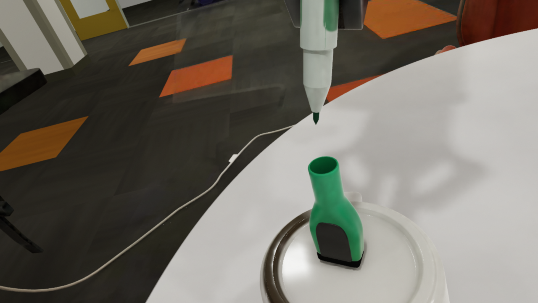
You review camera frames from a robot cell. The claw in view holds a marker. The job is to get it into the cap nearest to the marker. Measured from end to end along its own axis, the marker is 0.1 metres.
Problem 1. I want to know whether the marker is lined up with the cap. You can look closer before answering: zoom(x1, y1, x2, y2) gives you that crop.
zoom(230, 20, 390, 180)
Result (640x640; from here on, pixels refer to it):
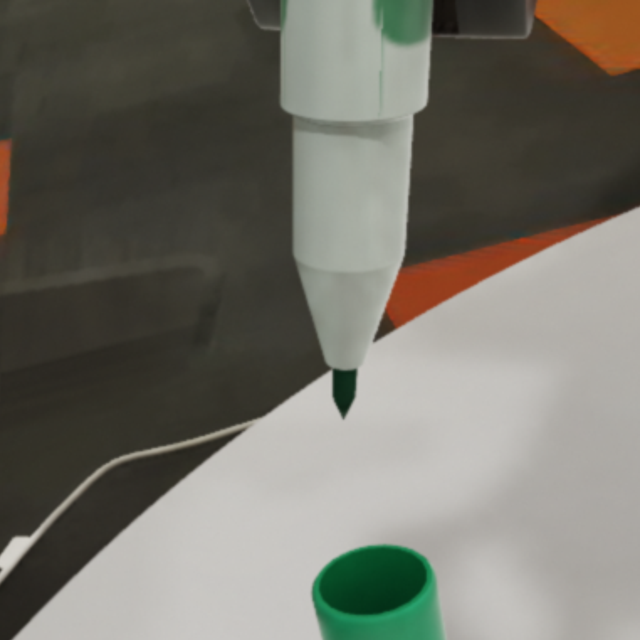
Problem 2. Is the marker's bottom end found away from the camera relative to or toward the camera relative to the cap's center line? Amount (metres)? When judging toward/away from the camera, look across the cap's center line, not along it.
0.000 m
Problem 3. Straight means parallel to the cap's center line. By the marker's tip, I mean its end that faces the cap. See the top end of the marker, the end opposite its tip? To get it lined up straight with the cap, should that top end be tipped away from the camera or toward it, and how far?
Toward the camera, 3 degrees.
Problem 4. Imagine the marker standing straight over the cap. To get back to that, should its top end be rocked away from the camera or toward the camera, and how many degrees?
Toward the camera, 3 degrees.
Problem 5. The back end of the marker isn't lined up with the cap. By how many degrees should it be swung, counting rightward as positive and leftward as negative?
-12°
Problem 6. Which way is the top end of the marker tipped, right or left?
It's tipped right.
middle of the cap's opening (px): (372, 580)
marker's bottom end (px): (343, 420)
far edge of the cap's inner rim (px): (366, 549)
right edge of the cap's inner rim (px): (426, 570)
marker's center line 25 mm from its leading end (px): (353, 103)
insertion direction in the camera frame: [0.24, 0.80, 0.54]
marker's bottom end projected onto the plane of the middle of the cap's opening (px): (374, 577)
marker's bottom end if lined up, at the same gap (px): (340, 423)
